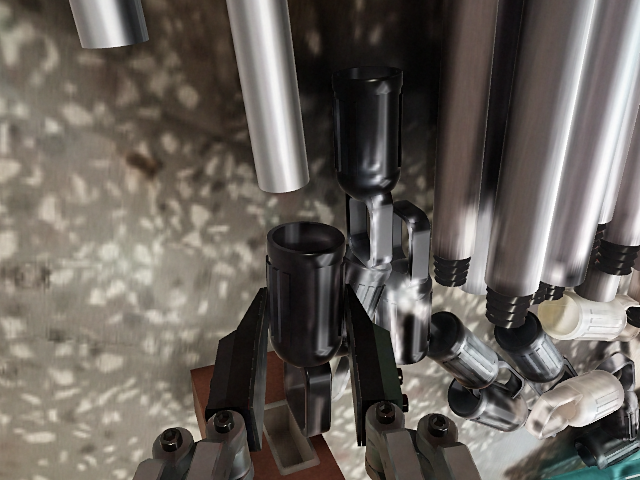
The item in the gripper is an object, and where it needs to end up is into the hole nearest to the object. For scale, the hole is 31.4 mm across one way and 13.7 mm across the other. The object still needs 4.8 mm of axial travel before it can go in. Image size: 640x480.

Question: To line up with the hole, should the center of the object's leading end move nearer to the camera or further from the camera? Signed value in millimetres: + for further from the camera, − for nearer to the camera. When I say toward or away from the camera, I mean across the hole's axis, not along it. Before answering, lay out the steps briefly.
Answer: Leading end at [306, 418], hole at [285, 433]
Gap along the axis ≈ 4.8 mm
Pushed straight in, it lands at [306, 427]
Its miss has a component of 6.2 px further from the camera
Scale that way ≈ 1.88 px/mm
Offset = 6.2 / 1.88 = 3.3 mm
So: -3.3

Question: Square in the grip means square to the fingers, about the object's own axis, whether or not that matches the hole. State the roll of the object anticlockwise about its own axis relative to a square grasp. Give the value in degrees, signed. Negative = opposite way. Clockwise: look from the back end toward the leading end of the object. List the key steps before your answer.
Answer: Across its leading end, its midline runs from [294, 422] to [317, 415]
Square in the fingers, that would run from [293, 418] to [318, 419]
So it's rolled about 21° anticlockwise
So: +21

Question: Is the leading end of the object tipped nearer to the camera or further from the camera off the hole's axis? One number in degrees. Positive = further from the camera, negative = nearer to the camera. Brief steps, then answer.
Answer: If it were straight, the object would be seen about 45° from end-on
It's seen about 46° from end-on
Its back end leans 46 - 45 = 1° further from the camera, so its leading end points nearer to the camera
So: -1
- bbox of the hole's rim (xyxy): [258, 403, 315, 469]
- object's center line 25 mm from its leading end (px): [307, 370]
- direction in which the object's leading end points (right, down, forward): [-0.04, 0.91, 0.42]
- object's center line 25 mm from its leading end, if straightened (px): [306, 371]
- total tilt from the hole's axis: 1°
